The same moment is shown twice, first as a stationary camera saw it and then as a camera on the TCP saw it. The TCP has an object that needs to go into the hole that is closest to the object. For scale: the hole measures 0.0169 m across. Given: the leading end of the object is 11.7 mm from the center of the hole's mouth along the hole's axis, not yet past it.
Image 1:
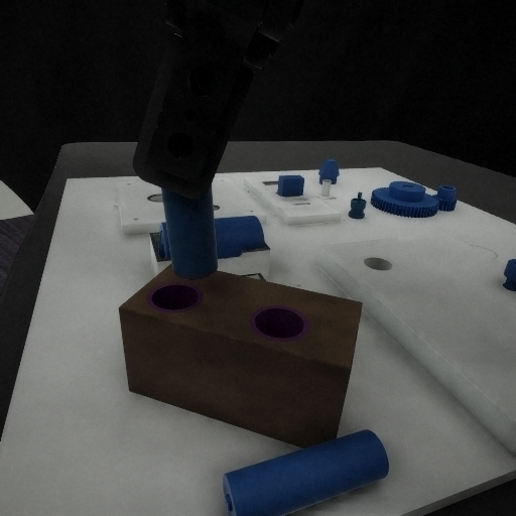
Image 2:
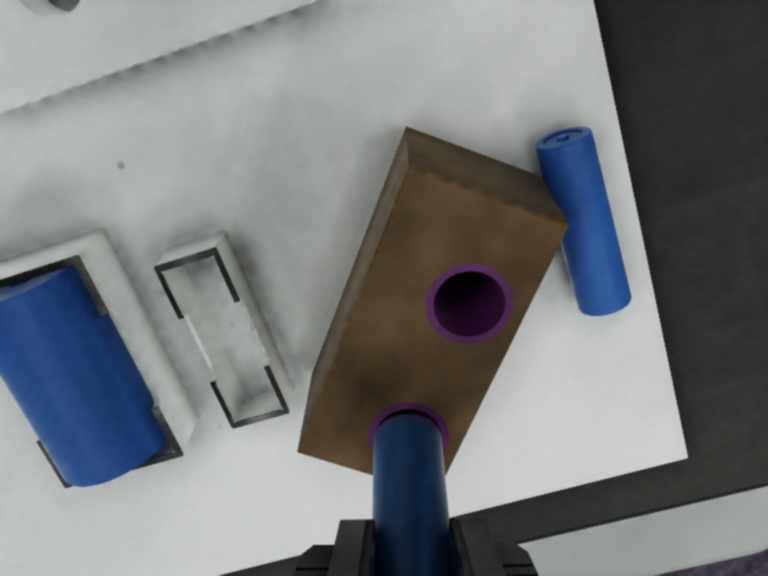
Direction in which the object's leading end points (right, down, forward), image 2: [0.00, -0.47, 0.88]

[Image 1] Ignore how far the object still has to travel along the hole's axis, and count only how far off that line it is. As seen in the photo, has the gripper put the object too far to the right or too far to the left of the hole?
It has put it too far to the right.

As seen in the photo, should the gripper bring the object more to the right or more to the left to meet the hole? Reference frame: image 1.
It should bring it more to the left.
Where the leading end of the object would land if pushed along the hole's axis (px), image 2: (406, 412)
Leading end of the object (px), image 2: (407, 439)
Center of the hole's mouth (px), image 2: (408, 437)
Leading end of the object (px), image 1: (195, 269)
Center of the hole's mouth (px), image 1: (175, 296)
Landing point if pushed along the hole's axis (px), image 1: (196, 296)
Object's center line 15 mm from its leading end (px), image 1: (191, 230)
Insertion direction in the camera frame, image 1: [-0.06, 0.89, 0.45]
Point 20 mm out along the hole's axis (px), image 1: (173, 247)
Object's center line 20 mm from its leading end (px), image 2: (410, 500)
